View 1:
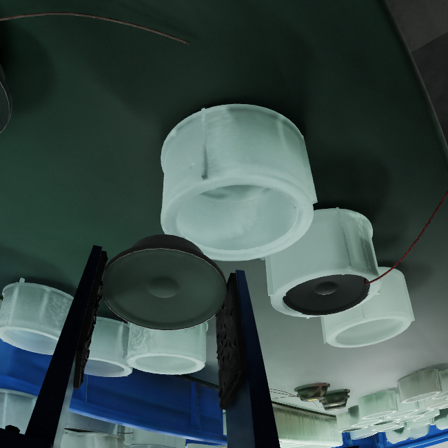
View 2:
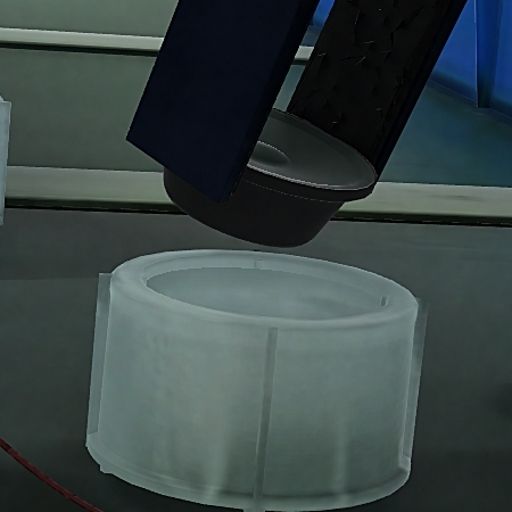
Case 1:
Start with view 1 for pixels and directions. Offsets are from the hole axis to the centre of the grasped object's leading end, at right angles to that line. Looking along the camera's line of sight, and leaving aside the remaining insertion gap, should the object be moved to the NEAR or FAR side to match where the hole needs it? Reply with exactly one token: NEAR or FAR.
NEAR
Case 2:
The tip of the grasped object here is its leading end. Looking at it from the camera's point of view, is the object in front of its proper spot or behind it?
behind
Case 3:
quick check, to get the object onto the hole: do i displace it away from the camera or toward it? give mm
toward the camera, 19.8 mm
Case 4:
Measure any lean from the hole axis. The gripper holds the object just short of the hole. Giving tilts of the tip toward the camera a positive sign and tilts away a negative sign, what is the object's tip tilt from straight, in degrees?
-16°
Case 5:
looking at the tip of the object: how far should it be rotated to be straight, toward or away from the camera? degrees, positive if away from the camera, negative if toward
-16°
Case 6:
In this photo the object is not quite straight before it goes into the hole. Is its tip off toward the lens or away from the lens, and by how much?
Away from the lens, 16°
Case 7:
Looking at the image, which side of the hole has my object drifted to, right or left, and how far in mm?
Left, 30.0 mm
